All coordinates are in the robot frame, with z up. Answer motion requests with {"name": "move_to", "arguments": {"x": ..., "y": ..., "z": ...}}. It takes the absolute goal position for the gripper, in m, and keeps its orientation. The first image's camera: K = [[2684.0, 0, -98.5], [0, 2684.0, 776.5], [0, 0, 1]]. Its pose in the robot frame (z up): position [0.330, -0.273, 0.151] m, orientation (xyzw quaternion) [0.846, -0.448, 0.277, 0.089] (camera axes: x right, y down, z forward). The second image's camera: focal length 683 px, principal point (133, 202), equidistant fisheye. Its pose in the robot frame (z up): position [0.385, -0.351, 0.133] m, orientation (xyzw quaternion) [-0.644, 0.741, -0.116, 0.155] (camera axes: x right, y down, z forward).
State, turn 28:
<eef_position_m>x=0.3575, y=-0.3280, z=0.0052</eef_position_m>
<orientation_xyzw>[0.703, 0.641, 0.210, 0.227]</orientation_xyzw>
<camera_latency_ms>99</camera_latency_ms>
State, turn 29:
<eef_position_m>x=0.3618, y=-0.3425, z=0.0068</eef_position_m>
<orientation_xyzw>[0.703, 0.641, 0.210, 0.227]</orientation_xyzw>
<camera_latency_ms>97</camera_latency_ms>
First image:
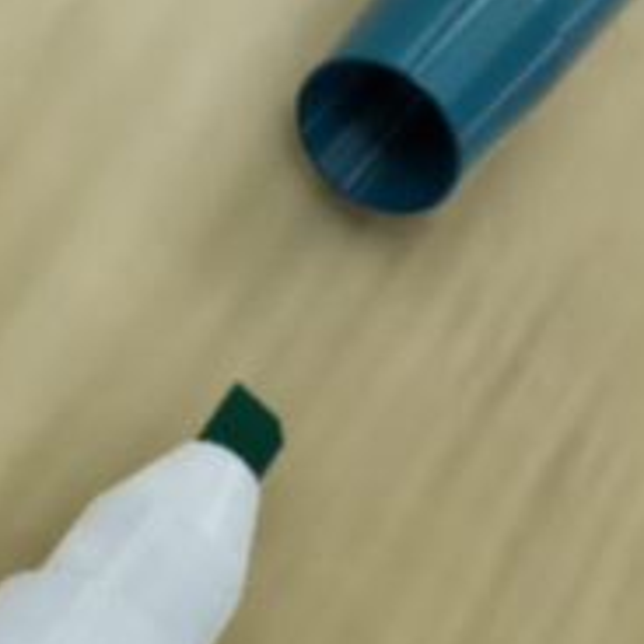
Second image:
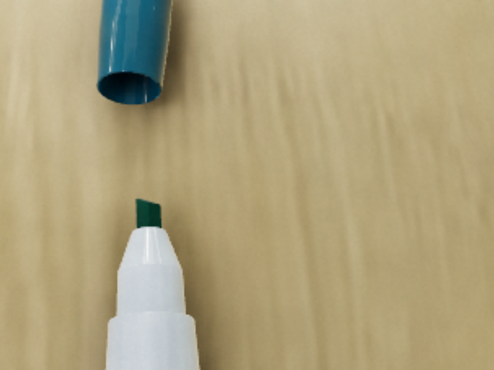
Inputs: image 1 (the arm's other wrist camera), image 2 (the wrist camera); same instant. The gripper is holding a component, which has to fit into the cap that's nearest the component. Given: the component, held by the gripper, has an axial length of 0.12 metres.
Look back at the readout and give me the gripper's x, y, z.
x=0.3618, y=-0.3425, z=0.0068
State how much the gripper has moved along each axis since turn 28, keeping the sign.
x=0.0043, y=-0.0145, z=0.0016
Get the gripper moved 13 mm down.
{"name": "move_to", "arguments": {"x": 0.3618, "y": -0.3425, "z": -0.0062}}
